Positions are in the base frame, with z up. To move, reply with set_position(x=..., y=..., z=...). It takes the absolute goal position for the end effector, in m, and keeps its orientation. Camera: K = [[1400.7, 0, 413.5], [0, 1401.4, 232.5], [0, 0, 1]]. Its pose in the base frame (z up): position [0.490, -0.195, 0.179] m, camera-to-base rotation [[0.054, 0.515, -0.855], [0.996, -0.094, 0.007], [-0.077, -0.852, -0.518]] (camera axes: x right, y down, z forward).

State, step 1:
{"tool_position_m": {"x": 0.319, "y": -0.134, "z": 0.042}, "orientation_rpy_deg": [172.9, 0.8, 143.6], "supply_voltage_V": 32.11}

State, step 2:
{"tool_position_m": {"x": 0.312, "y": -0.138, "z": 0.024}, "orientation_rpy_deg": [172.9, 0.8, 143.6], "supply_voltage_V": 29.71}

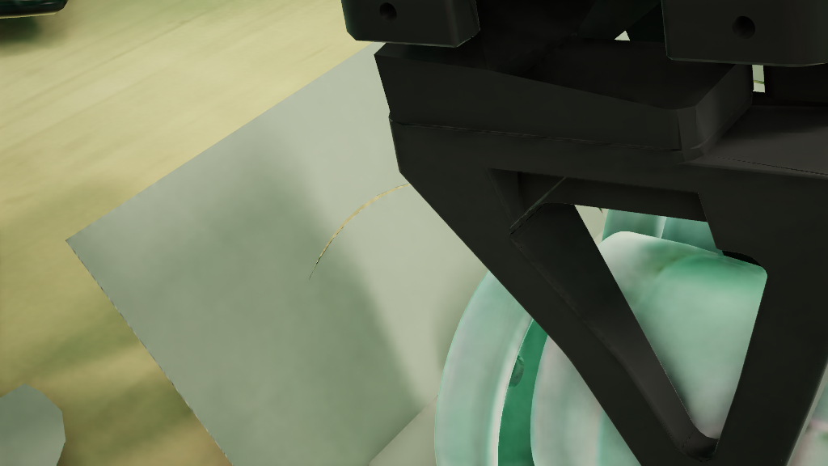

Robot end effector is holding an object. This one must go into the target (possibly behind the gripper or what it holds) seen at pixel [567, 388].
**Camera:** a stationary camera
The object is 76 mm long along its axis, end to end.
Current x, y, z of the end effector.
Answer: {"x": 0.312, "y": -0.138, "z": 0.024}
